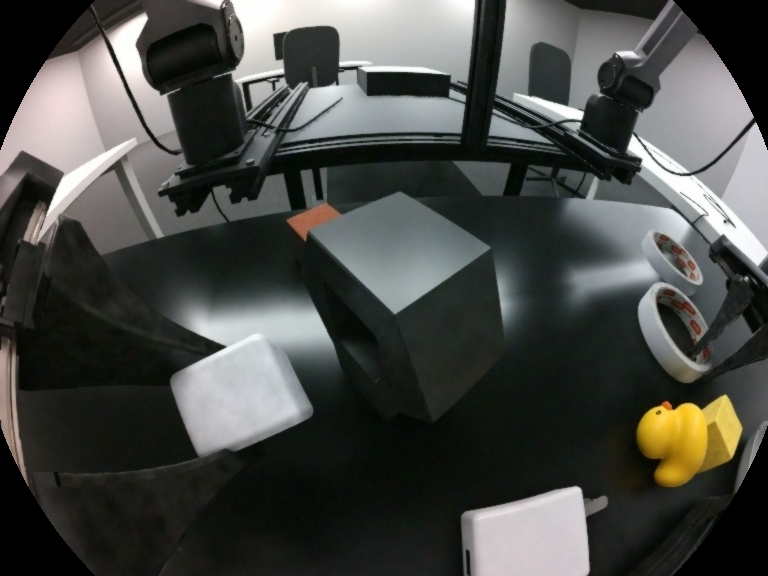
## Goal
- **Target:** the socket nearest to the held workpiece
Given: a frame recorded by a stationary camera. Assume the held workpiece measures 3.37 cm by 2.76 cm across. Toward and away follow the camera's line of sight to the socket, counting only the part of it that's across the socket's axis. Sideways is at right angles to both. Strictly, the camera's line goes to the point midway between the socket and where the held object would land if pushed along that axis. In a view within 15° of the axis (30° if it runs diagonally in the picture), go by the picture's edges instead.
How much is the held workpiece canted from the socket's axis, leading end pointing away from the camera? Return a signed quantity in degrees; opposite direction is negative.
-7
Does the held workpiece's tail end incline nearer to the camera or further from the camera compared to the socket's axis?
Further
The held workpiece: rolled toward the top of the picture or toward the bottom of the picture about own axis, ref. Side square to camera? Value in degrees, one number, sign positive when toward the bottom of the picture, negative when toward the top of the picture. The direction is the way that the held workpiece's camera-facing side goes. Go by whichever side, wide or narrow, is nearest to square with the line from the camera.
-9
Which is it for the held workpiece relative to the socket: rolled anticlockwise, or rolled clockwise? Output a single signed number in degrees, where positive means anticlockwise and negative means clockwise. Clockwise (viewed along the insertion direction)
-20
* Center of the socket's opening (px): (352, 337)
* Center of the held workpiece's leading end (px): (292, 378)
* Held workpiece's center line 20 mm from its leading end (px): (239, 402)
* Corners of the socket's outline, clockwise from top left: (322, 277), (379, 339), (379, 388), (335, 336)
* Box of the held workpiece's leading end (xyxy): [261, 329, 316, 418]
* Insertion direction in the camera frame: [0.77, -0.47, 0.42]
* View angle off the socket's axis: 76 deg
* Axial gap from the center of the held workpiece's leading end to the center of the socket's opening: 24 mm
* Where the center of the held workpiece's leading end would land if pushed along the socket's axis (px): (353, 338)
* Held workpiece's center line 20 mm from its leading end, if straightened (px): (241, 409)
